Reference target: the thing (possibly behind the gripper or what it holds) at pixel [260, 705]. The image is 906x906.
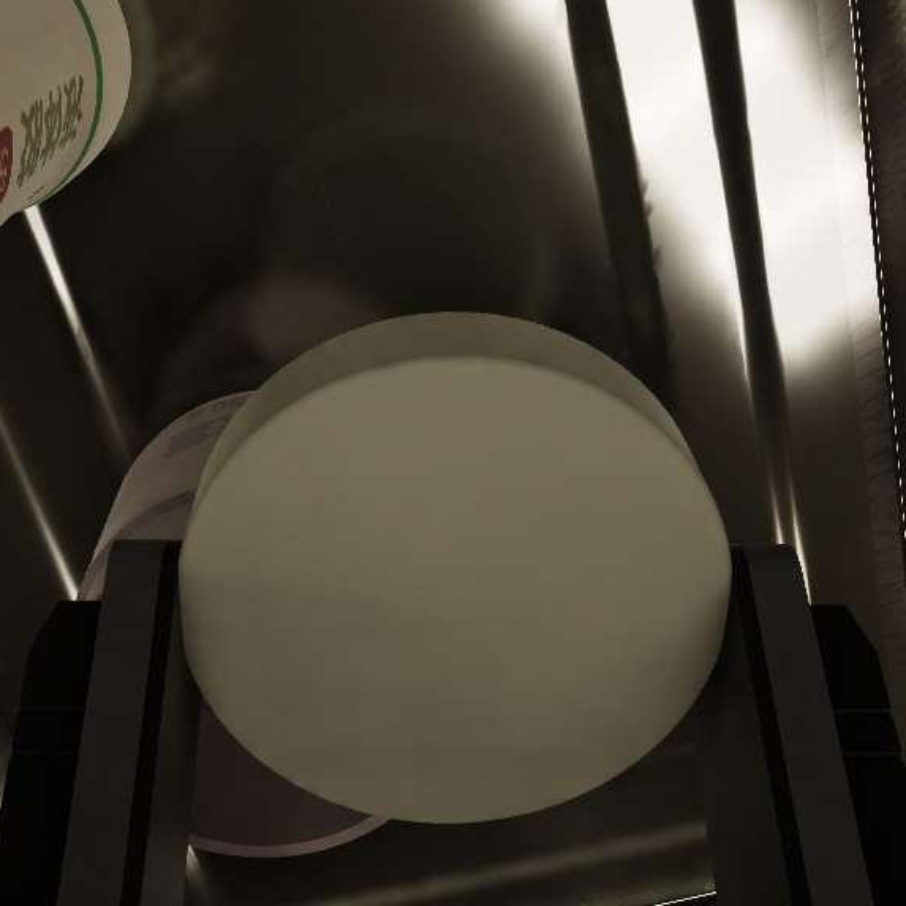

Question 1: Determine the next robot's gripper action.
Swing the held lid's rear end 2° toward the viewer, pivoting on its leading end. Shift the held lid 20.2 mm to the left and 23.7 mm away from the viewer. Then slide it straight on.
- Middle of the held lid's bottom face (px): (448, 552)
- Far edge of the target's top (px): (263, 858)
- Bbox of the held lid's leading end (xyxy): [193, 311, 705, 752]
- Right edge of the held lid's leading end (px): (703, 558)
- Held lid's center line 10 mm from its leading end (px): (453, 607)
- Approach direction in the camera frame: [-0.03, -0.42, 0.91]
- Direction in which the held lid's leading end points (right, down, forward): [-0.01, -0.45, 0.89]
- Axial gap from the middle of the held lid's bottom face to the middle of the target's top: 5.8 mm
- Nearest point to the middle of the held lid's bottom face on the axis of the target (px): (256, 737)
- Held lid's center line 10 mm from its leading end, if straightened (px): (455, 604)
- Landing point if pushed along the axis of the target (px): (445, 526)
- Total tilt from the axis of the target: 2°
